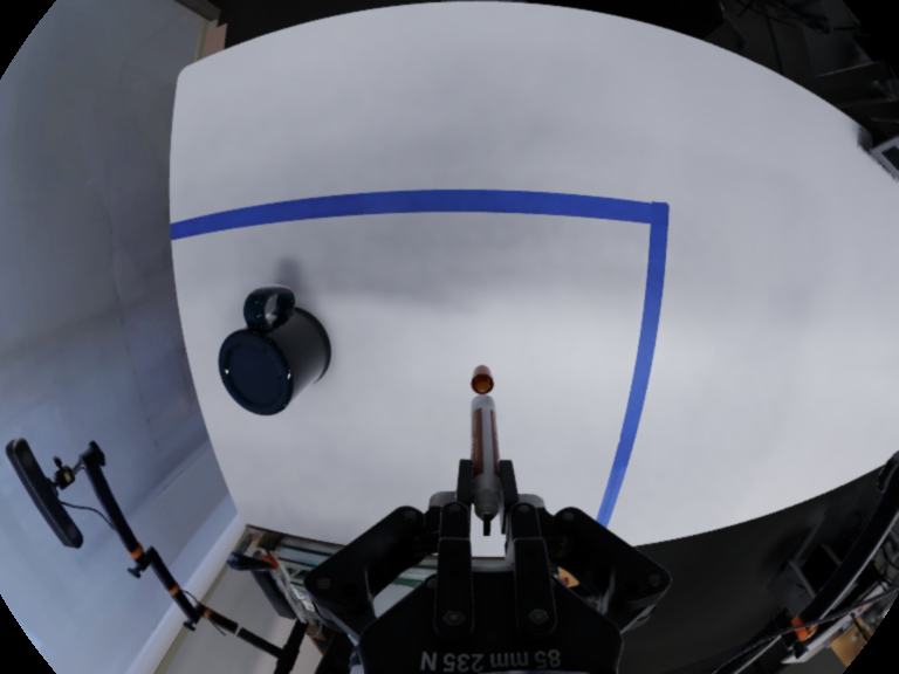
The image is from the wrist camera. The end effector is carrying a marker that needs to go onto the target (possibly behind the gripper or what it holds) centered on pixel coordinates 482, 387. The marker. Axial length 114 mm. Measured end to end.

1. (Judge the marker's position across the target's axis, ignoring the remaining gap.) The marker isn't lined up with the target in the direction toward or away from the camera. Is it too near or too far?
Too far
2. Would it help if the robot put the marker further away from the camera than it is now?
No
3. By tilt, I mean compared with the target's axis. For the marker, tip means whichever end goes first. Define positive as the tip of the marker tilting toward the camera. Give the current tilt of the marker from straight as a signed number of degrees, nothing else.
4
